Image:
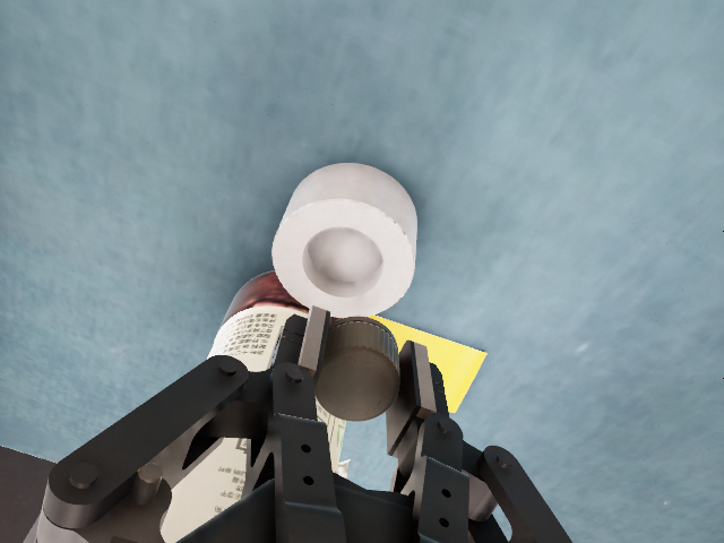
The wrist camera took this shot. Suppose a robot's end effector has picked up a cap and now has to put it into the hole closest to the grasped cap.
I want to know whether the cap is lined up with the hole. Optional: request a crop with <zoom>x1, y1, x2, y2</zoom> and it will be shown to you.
<zoom>240, 150, 560, 470</zoom>
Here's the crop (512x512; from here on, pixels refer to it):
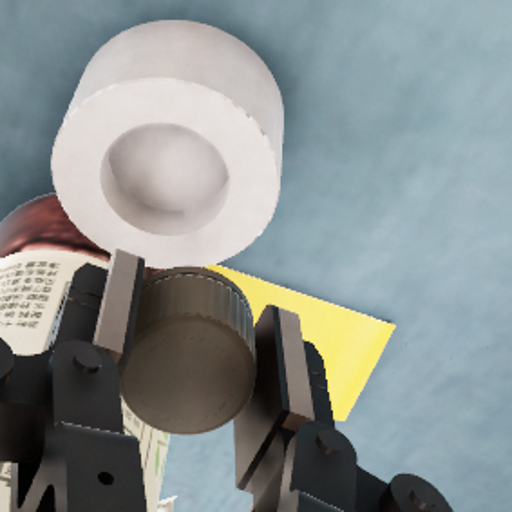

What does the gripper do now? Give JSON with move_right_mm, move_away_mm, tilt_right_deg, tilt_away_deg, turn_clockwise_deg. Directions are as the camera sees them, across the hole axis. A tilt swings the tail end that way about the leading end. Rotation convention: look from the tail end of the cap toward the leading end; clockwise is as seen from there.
{"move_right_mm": -11.6, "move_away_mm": -15.4, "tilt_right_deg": -4, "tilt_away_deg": 11, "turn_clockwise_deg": 0}

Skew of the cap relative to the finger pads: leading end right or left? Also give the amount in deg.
Right, 0.5 degrees
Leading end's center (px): x=187, y=326
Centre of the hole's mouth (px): x=164, y=181
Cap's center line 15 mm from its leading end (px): x=186, y=366
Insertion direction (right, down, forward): [0.10, -0.57, 0.81]
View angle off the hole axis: 35.3 degrees

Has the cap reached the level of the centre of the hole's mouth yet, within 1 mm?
No
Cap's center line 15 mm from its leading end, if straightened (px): x=179, y=375
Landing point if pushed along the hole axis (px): x=201, y=240
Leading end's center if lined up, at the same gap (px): x=145, y=264
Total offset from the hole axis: 1.93 cm
